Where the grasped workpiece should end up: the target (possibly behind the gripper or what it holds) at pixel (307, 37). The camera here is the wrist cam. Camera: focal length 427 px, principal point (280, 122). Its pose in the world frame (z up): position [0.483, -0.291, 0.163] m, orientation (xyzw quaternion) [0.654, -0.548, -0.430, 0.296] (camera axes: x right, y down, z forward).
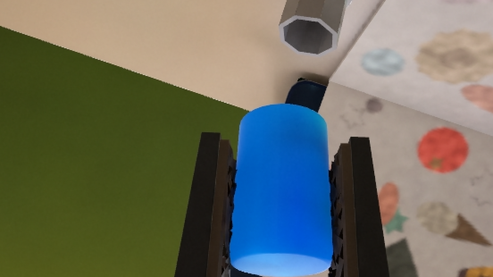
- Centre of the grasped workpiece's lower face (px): (283, 128)
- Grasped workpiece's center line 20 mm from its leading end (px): (282, 196)
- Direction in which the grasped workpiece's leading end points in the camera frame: [0.02, -0.85, 0.53]
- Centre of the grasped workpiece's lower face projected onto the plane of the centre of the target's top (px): (306, 43)
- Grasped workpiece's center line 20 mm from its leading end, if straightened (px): (265, 196)
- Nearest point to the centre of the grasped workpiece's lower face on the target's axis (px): (284, 122)

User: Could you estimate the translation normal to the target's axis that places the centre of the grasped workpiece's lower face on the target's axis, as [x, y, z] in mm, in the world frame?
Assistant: [3.2, -0.3, 0.0]

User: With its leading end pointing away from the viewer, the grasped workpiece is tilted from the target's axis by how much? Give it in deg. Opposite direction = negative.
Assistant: +5.8

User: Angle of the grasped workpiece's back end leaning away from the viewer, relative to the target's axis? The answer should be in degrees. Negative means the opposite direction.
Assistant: -5.8

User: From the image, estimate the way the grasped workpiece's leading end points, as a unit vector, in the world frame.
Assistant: [-0.08, 0.22, -0.97]

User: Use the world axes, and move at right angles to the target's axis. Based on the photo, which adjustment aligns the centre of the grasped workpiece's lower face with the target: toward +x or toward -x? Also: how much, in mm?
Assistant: 3.2 mm +x

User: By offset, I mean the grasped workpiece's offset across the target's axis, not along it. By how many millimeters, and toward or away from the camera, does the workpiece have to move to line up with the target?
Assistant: 3.2 mm toward the camera.

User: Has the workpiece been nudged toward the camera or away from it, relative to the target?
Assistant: Away from it
